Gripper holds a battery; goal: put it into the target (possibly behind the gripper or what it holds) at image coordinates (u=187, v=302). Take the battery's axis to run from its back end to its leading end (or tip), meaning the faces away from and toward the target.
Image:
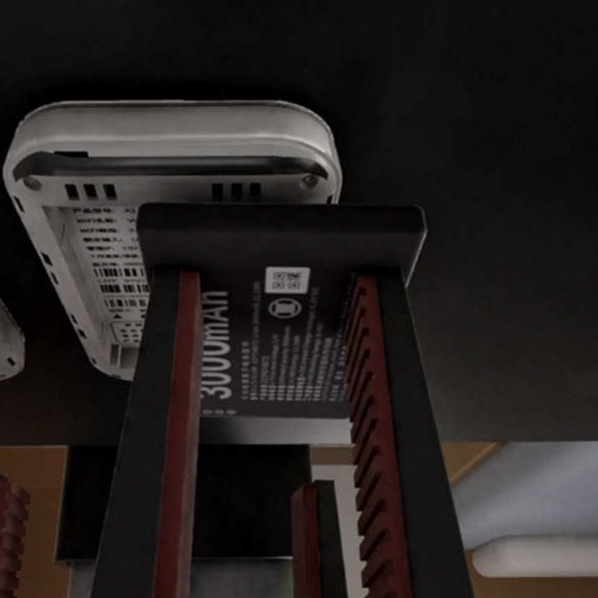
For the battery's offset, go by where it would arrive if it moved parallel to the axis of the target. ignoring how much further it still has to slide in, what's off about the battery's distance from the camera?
it's too close
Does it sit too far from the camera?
No.
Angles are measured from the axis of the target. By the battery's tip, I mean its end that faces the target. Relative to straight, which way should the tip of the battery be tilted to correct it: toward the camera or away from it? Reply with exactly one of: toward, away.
toward
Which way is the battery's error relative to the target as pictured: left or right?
Right
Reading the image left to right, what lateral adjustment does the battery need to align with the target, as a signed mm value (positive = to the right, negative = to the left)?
-19 mm
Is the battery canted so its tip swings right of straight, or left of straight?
Right
